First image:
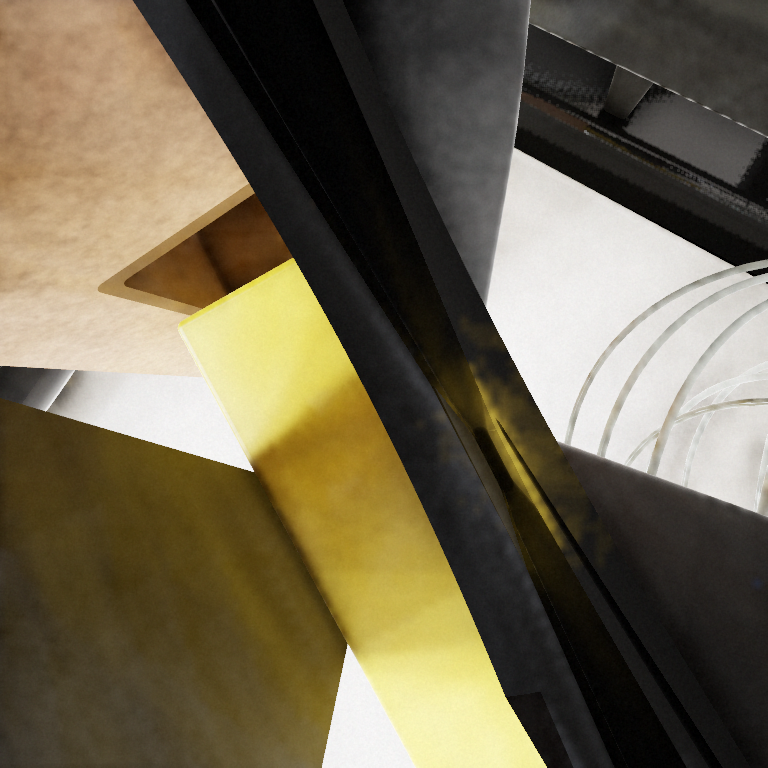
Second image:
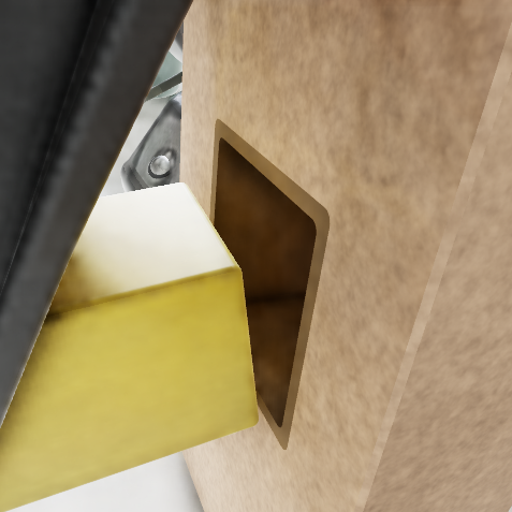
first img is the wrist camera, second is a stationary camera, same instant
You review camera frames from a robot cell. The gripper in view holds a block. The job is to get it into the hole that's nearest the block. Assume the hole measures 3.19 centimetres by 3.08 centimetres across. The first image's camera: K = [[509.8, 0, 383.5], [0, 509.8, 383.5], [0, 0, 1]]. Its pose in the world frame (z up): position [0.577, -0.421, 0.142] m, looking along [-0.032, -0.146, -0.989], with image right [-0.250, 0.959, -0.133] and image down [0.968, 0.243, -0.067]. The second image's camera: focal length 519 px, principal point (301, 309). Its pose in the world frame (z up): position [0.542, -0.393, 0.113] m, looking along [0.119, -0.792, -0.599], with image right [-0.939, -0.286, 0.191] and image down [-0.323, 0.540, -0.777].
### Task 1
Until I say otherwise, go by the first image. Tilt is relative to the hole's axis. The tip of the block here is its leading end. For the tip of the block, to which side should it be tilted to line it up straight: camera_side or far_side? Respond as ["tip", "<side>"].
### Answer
["tip", "far_side"]
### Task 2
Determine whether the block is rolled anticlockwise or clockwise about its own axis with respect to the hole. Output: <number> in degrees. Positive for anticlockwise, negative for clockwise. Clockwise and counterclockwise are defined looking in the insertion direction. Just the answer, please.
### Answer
0.3
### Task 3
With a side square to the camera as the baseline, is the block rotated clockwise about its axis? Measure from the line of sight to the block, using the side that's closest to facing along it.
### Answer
No
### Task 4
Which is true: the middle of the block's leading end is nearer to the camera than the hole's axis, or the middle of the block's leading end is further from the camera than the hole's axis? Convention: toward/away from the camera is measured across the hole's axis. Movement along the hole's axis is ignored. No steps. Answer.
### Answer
Further
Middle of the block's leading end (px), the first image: (290, 280)
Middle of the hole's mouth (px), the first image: (277, 250)
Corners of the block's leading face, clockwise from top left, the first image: (170, 324), (351, 222), (381, 246), (249, 318)
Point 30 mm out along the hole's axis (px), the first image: (371, 432)
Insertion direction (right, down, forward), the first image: [-0.46, -0.88, 0.12]
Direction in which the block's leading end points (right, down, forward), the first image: [-0.45, -0.89, -0.08]
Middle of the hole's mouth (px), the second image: (248, 276)
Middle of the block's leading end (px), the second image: (223, 299)
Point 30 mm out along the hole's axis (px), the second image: (10, 302)
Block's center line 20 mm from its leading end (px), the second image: (80, 336)
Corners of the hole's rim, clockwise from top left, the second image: (219, 135), (318, 224), (281, 431), (208, 307)
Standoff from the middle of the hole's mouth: 3.0 mm
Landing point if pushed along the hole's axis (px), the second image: (242, 296)
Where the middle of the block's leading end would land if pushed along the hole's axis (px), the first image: (281, 263)
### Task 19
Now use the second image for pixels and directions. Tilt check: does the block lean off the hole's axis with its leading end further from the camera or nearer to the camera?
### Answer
Nearer
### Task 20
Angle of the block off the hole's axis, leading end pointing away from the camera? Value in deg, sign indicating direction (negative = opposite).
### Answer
-8.5
